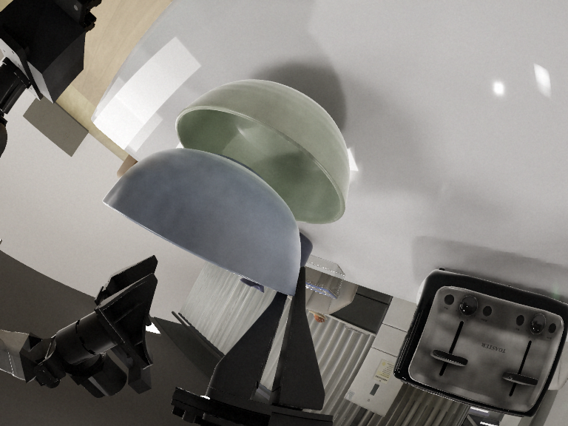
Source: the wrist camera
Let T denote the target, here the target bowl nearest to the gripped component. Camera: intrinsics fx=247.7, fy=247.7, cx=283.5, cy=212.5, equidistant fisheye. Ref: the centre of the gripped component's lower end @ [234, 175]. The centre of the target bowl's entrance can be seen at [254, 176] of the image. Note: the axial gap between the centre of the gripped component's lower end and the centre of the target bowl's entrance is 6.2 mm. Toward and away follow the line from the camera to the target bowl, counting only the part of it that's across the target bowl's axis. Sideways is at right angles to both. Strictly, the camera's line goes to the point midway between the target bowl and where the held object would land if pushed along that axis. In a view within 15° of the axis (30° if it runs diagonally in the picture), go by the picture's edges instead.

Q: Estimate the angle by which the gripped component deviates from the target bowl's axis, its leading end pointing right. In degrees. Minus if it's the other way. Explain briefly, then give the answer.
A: Leading end at [234, 175]
50 mm back along its center line: [200, 242]
If it were straight, that would be at [196, 240]
The difference has a component of 3.8 px right
At about 1.57 px/mm, that's 3.8 / 1.57 = 2.4 mm
Its rear end leans asin(2.4 / 50) = 3° that way, so its leading end points left
So: -3

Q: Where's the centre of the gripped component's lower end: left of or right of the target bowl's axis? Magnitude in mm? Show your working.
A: Leading end at [234, 175], target bowl at [254, 176]
Gap along the axis ≈ 6.2 mm
Pushed straight in, it lands at [239, 168]
Its miss has a component of 17.0 px left
Scale that way ≈ 1.45 px/mm
Offset = 17.0 / 1.45 = 11.7 mm
So: Left, 11.7 mm

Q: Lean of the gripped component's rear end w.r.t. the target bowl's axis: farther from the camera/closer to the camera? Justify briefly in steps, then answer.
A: If it were straight, the gripped component would be seen about 72° from end-on
It's seen about 70° from end-on
Its rear end leans 72 - 70 = 2° closer to the camera, so its leading end points farther from the camera
So: Closer
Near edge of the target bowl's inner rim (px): [284, 137]
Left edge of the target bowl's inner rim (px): [177, 130]
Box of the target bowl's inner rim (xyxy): [178, 110, 340, 222]
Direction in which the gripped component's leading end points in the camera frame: [0.39, -0.87, 0.30]
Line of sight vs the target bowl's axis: 69°
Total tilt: 3°
